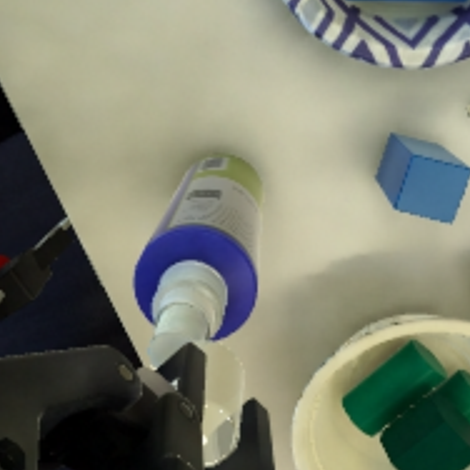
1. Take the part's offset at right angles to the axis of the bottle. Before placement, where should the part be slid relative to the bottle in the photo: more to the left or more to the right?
It should be slid more to the left.
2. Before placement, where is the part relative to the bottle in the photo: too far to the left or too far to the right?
It's too far to the right.
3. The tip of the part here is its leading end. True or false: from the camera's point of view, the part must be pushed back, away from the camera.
False
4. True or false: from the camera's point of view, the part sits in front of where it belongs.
False
